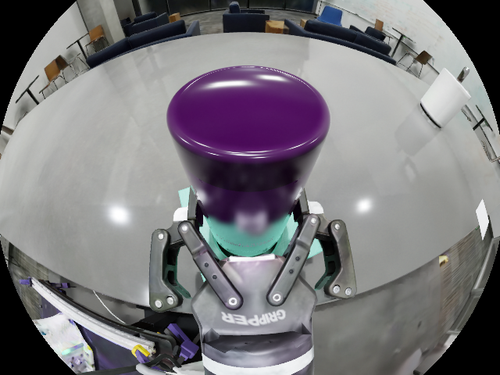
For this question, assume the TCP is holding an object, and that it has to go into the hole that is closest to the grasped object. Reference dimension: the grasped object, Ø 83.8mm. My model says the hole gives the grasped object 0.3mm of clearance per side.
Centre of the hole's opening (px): [247, 228]
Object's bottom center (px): [246, 220]
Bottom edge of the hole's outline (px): [247, 264]
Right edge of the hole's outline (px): [282, 227]
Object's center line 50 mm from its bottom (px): [247, 203]
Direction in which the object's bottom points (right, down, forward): [-0.02, 0.48, 0.88]
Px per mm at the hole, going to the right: 0.9
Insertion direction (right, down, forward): [-0.02, 0.40, 0.91]
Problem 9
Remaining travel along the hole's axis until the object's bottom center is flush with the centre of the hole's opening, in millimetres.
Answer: Can't tell exactly when looking along the axis: probably 0 to 18 mm. A side view would settle it.
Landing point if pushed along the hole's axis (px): [246, 221]
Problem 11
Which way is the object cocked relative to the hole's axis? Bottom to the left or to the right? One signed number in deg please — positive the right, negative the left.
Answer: 0
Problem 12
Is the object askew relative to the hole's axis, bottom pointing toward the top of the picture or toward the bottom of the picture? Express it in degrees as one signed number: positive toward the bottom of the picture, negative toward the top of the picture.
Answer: 5
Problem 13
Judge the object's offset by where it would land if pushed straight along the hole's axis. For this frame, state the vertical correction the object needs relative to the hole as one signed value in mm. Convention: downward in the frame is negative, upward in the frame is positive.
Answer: -7.9 mm
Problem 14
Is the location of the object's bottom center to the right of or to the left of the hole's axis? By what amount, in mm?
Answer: Left, 0.6 mm
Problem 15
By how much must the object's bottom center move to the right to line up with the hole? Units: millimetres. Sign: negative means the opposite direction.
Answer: 0.6
